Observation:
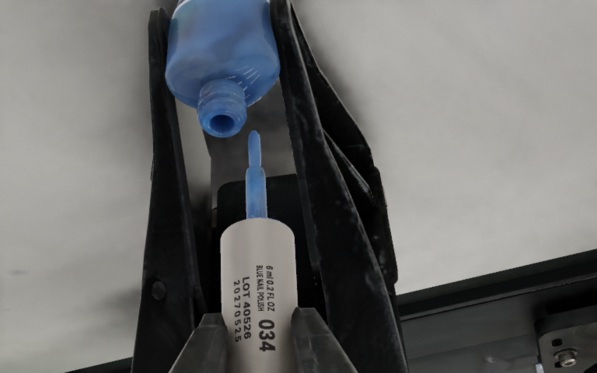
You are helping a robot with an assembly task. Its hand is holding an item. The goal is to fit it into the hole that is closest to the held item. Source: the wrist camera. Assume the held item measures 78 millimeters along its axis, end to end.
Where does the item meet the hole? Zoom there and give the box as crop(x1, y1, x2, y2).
crop(190, 60, 340, 210)
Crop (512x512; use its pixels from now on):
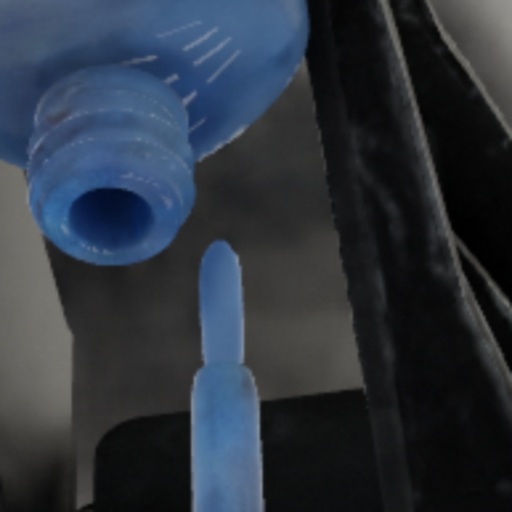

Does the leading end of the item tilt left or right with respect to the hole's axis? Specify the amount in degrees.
right, 0.6°

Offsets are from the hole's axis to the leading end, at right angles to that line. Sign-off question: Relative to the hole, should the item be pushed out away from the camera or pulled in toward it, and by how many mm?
In toward the camera, 2 mm

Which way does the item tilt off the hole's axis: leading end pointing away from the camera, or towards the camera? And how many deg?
away, 1.3°

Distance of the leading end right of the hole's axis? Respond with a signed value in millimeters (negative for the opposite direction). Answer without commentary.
8

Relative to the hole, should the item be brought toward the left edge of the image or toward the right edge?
It should be brought toward the left edge.

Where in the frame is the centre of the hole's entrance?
(111, 218)

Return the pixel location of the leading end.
(219, 246)

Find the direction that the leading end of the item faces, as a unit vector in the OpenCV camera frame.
[-0.07, -0.76, 0.64]

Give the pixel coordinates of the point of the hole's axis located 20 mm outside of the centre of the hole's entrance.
(111, 423)

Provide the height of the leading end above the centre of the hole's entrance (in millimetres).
2 mm

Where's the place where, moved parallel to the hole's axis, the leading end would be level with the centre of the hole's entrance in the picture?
(218, 230)

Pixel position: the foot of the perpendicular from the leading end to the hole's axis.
(111, 234)

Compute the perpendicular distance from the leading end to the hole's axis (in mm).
8 mm
